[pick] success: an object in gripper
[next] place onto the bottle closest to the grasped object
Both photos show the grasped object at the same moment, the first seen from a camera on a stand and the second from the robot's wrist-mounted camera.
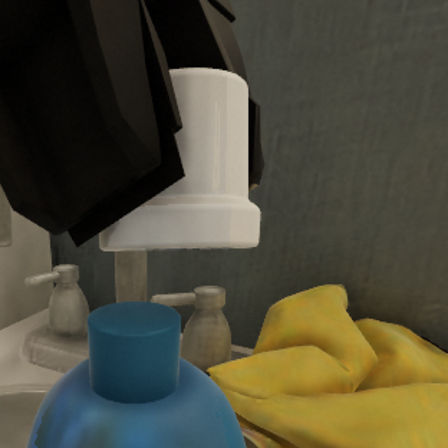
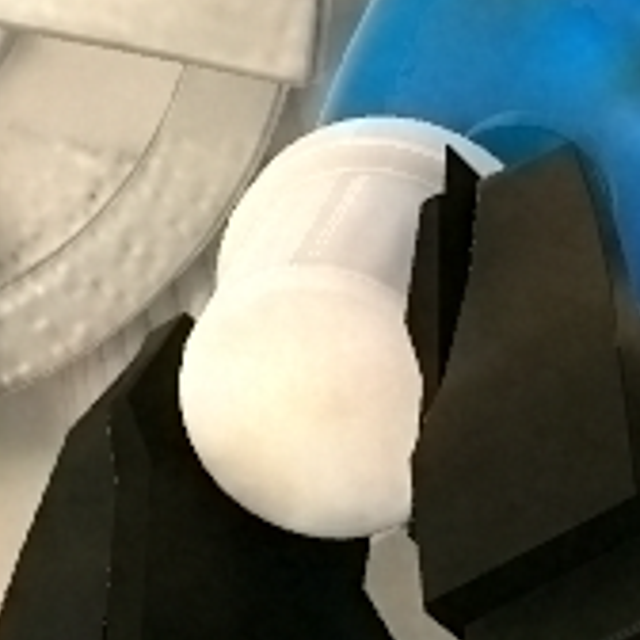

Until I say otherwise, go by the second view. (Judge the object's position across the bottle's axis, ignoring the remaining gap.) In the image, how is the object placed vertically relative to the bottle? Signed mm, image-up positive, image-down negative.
-2.7 mm

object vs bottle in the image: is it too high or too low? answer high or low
low

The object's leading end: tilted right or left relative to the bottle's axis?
Right

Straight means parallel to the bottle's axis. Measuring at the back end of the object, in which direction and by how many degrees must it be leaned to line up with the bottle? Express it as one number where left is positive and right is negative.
-5.7°

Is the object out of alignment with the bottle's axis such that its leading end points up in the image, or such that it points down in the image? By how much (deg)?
13.1 degrees up

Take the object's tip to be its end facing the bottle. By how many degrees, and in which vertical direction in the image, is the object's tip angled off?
13.1° up
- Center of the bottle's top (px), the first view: (133, 315)
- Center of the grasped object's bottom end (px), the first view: (176, 249)
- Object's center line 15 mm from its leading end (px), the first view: (179, 150)
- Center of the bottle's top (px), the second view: (518, 219)
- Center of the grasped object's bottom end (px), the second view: (395, 271)
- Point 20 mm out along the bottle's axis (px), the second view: (500, 261)
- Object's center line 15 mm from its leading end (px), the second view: (349, 354)
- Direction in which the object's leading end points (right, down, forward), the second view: [0.20, -0.25, 0.95]
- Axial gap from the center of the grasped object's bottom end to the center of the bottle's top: 9.2 mm
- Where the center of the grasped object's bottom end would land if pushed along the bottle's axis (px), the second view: (408, 251)
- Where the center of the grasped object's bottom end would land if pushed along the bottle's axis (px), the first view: (174, 302)
